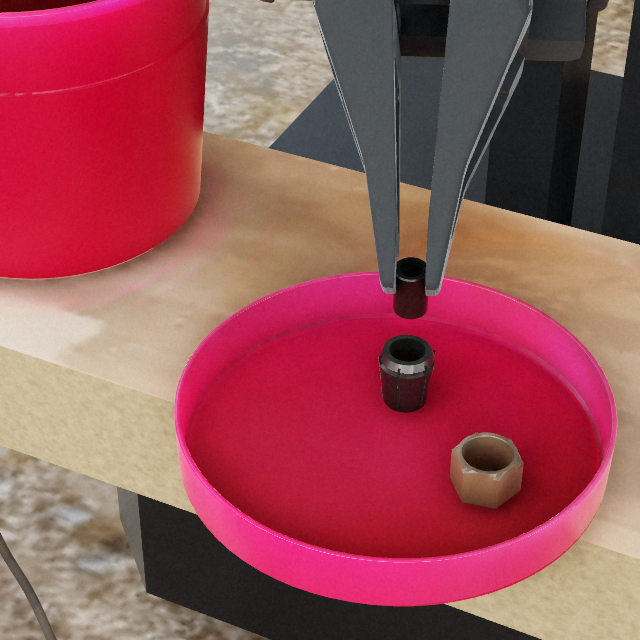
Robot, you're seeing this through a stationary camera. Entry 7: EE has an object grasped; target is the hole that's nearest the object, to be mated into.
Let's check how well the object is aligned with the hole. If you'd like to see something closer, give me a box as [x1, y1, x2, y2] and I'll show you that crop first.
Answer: [300, 220, 470, 390]
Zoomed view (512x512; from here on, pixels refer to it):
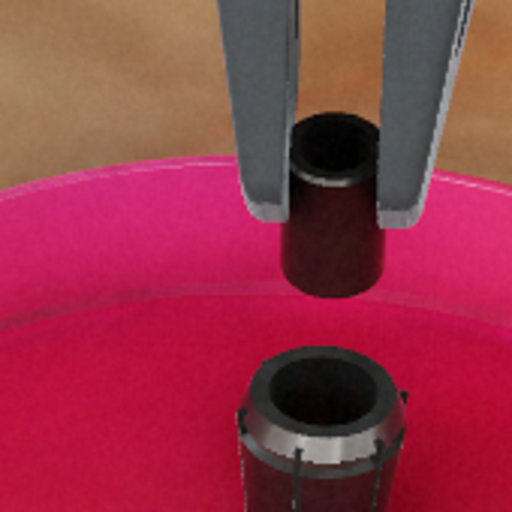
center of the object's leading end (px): (332, 265)
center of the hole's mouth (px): (323, 391)
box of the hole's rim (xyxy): [268, 357, 378, 426]
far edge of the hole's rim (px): (325, 356)
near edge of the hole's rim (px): (321, 426)
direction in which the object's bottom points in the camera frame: [0.03, 0.70, 0.71]
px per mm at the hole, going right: 10.8
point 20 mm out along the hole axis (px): (332, 218)
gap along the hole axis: 13.5 mm
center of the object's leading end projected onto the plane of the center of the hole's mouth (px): (326, 380)
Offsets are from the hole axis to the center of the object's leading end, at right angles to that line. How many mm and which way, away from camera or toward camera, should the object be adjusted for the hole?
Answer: 1.7 mm toward the camera.
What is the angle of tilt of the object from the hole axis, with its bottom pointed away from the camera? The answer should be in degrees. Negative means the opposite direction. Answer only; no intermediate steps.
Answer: +8
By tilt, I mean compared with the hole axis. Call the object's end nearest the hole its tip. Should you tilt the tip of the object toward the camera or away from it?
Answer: toward
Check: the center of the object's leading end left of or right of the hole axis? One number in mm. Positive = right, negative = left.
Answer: +0.2
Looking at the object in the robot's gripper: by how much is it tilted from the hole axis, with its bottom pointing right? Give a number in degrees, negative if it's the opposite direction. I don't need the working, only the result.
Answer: +1
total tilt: 8 degrees
